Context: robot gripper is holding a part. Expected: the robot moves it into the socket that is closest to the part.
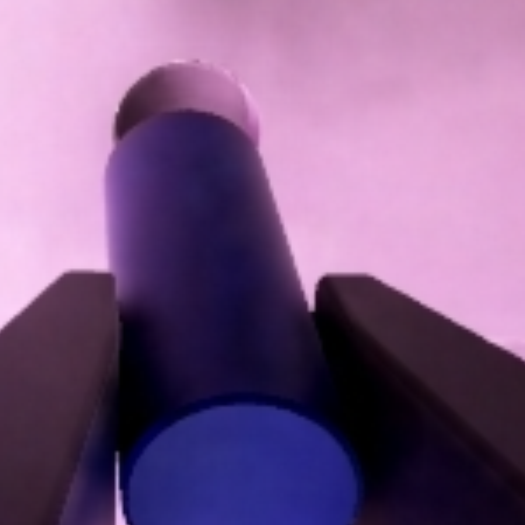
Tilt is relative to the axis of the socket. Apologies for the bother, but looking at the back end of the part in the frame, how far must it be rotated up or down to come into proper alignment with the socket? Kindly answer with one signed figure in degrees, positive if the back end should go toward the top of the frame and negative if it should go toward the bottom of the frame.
+14°
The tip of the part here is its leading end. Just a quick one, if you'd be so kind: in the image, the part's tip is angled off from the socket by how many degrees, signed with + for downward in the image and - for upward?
-14°
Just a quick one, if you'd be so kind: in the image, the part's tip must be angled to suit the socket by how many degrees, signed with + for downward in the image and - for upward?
+14°
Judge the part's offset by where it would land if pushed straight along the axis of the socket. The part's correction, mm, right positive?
2 mm
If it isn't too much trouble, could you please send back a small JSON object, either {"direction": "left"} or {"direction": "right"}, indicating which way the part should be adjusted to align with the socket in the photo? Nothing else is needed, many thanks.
{"direction": "right"}
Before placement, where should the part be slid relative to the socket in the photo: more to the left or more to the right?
It should be slid more to the right.
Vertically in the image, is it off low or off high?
Low
